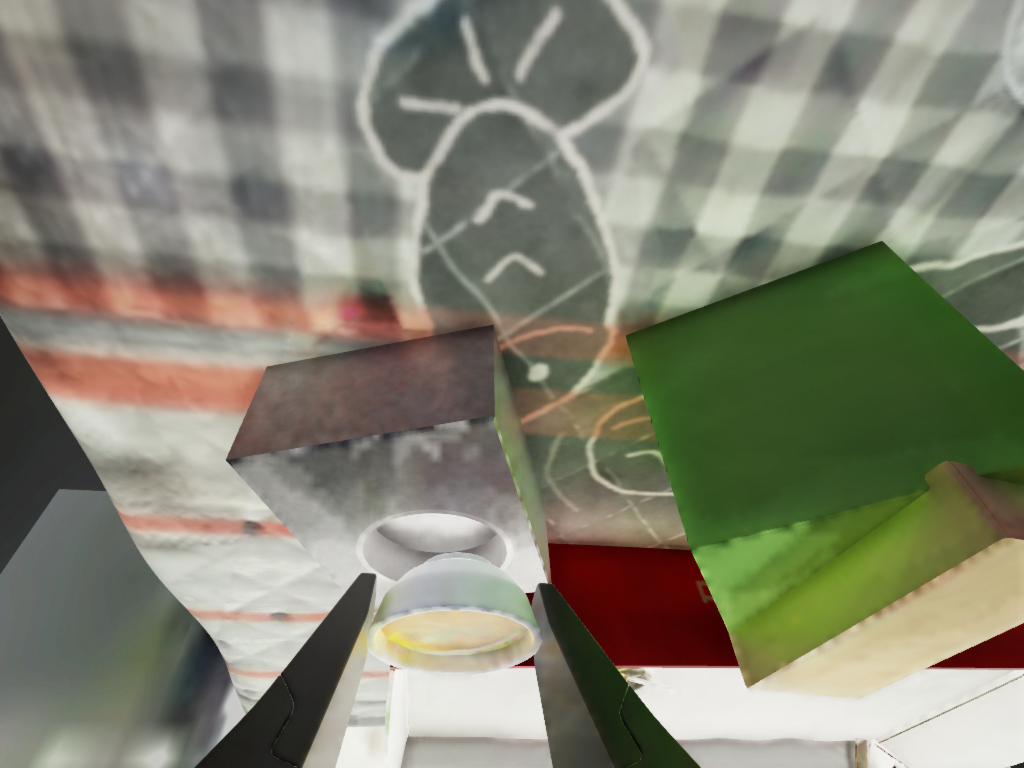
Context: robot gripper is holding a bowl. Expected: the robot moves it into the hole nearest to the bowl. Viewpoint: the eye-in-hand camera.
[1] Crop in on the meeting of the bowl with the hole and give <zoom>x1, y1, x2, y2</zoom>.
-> <zoom>240, 340, 630, 730</zoom>
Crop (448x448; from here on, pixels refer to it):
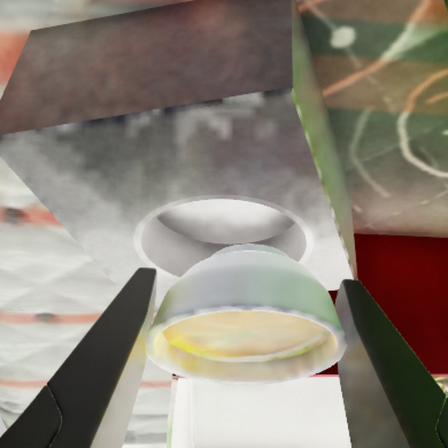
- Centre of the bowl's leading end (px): [250, 264]
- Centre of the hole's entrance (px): [224, 245]
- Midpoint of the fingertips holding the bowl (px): [258, 282]
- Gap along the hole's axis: 5.7 mm
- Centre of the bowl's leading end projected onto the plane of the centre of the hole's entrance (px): [251, 241]
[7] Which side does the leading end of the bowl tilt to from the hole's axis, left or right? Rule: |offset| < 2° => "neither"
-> neither
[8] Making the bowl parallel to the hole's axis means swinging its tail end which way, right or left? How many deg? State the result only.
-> 0°
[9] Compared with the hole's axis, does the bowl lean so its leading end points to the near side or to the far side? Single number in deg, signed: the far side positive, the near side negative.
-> -1
